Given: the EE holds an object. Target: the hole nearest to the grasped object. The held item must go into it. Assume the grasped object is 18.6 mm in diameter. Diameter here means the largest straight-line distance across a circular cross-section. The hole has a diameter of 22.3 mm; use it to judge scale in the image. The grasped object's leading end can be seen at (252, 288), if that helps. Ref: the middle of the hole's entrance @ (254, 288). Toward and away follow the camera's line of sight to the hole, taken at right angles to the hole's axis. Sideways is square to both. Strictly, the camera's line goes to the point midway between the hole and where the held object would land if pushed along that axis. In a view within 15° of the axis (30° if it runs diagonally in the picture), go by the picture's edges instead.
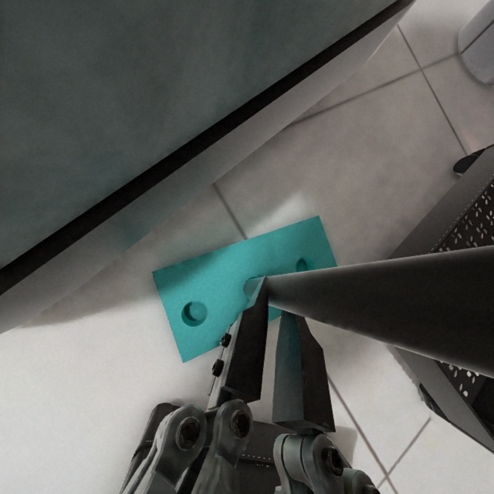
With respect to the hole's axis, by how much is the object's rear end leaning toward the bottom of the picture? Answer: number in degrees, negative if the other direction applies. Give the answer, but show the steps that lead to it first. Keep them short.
Leading end at (252, 288)
50 mm back along its center line: (273, 290)
If it were straight, that would be at (272, 301)
The difference has a component of 9.6 px toward the top of the picture
At about 1.59 px/mm, that's 9.6 / 1.59 = 6.0 mm
Its rear end leans asin(6.0 / 50) = 7° that way, so its leading end points toward the bottom of the picture
Final answer: -7
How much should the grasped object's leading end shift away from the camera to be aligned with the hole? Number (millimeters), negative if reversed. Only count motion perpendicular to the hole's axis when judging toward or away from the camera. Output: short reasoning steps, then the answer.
Leading end at (252, 288), hole at (254, 288)
Gap along the axis ≈ 5.3 mm
Pushed straight in, it lands at (251, 288)
Its miss has a component of 2.9 px nearer to the camera
Scale that way ≈ 1.01 px/mm
Offset = 2.9 / 1.01 = 2.9 mm
Final answer: 2.9
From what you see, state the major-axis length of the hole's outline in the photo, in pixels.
24 px
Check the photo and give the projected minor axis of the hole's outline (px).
22 px
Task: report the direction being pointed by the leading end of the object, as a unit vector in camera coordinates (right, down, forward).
[-0.23, 0.22, 0.95]
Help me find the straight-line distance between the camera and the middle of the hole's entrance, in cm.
16.5 cm
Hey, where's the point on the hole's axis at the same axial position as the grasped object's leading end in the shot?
(256, 289)
